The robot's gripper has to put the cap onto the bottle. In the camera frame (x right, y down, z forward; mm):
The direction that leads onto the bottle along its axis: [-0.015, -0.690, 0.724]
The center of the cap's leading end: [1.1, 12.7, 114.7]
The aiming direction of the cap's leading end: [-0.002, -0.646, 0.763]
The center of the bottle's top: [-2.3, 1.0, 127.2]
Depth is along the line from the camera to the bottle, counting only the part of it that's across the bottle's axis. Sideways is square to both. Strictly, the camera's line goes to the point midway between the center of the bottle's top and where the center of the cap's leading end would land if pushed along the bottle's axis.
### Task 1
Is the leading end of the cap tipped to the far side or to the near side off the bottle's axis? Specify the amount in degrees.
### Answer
far side, 3 degrees

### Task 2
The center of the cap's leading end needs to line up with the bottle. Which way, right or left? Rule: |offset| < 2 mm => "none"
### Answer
left

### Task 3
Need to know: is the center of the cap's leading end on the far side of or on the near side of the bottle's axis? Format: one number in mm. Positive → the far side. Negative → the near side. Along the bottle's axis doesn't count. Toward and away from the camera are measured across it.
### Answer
0

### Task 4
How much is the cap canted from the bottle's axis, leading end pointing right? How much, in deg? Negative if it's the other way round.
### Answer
1
